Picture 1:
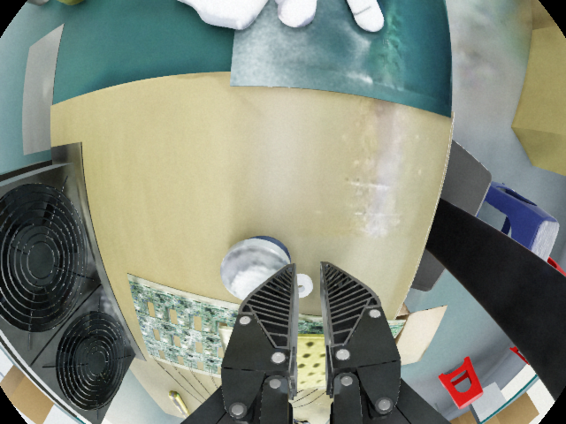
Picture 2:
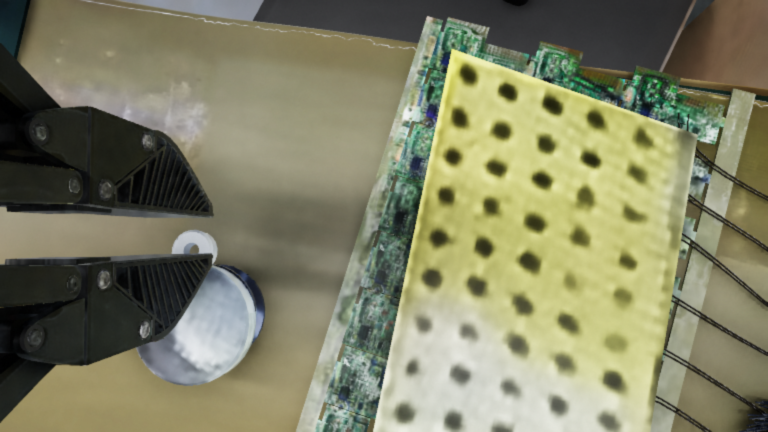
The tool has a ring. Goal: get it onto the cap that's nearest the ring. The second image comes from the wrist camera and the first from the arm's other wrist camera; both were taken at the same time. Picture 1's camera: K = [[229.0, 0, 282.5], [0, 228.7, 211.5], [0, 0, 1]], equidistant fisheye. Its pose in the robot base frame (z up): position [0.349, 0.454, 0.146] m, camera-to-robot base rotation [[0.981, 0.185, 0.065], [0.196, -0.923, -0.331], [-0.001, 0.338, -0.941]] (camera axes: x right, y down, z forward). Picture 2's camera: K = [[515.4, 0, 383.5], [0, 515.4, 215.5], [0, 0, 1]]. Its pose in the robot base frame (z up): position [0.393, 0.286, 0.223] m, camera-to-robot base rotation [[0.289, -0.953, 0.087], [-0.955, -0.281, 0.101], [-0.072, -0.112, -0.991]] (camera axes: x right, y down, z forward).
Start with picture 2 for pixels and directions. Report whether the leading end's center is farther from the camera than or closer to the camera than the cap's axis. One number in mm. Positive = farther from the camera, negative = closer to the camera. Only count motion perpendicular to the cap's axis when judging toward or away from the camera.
-5.8
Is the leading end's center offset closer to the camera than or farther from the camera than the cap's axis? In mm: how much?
5.8 mm closer
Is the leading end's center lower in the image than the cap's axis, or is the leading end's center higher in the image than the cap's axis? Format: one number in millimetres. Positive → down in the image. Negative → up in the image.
-27.1
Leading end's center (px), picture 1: (299, 284)
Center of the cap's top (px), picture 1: (255, 277)
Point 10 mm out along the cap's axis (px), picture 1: (253, 287)
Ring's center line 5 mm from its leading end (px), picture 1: (300, 289)
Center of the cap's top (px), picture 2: (188, 324)
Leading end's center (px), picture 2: (197, 251)
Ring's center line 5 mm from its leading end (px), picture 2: (191, 250)
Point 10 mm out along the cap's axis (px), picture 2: (176, 326)
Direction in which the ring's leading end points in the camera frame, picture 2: [0.08, 0.17, 0.98]
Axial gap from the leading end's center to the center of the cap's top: 4.7 mm
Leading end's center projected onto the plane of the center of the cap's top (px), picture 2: (202, 252)
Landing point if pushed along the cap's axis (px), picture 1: (298, 279)
